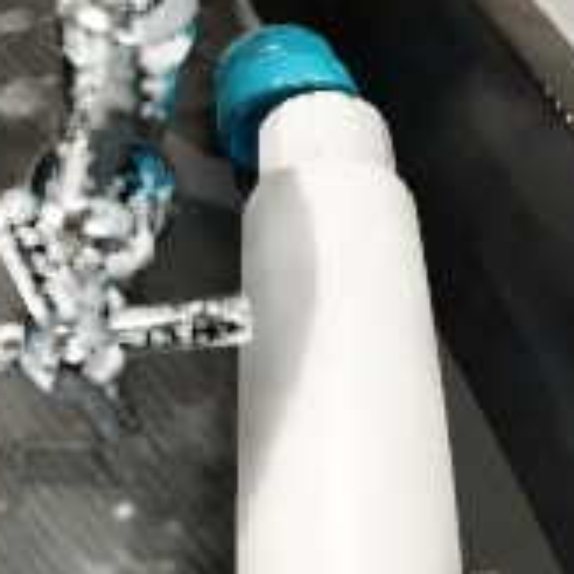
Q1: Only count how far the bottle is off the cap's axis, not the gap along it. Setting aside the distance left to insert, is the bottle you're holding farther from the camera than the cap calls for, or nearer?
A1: Nearer

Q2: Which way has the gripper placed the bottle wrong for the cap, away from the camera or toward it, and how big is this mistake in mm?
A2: Toward the camera, 2.9 mm.

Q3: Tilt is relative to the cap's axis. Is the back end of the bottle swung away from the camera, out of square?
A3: No

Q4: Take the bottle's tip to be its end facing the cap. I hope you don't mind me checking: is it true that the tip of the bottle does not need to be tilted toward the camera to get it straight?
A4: No

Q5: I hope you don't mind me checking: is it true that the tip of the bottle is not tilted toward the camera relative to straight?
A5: Yes

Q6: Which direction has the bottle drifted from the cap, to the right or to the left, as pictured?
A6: It has drifted to the right.

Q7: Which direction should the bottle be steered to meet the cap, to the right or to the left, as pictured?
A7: It should be steered to the left.

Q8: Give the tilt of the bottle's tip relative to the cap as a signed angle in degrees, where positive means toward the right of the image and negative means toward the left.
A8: +11°

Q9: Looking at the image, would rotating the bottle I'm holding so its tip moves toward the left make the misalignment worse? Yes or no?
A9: No
